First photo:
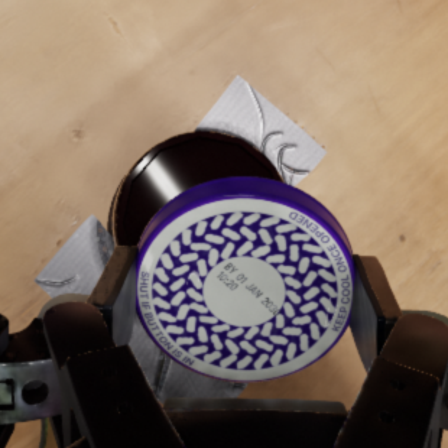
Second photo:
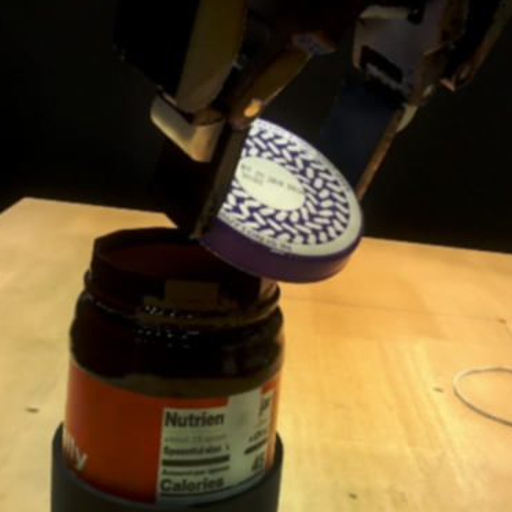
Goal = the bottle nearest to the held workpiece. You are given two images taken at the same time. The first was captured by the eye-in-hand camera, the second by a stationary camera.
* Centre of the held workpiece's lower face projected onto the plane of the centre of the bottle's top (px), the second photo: (251, 261)
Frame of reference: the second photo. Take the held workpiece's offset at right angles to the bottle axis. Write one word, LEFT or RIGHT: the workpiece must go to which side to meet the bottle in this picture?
LEFT
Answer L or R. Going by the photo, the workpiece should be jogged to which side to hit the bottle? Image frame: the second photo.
L
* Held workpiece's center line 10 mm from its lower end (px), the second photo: (272, 179)
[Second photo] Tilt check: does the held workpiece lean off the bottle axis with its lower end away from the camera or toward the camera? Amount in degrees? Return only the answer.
Away, 26°
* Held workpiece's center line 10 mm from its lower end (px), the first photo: (244, 295)
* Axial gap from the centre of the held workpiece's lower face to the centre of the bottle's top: 19.5 mm
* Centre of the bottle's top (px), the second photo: (186, 251)
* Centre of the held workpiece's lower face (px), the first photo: (243, 275)
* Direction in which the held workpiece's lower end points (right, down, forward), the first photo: [0.04, -0.33, 0.94]
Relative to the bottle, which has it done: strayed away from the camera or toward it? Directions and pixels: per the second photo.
toward
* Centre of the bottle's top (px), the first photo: (205, 216)
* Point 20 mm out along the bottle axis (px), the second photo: (191, 191)
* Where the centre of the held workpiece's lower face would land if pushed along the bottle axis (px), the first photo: (238, 271)
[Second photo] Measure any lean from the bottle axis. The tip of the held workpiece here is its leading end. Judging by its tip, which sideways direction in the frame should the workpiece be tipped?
Right
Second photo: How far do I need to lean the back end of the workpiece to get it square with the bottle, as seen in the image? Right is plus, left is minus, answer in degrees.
-20°
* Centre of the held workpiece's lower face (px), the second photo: (258, 202)
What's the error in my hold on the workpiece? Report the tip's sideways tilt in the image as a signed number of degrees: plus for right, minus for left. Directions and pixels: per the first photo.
5°
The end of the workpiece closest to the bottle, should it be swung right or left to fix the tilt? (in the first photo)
It should be swung left.
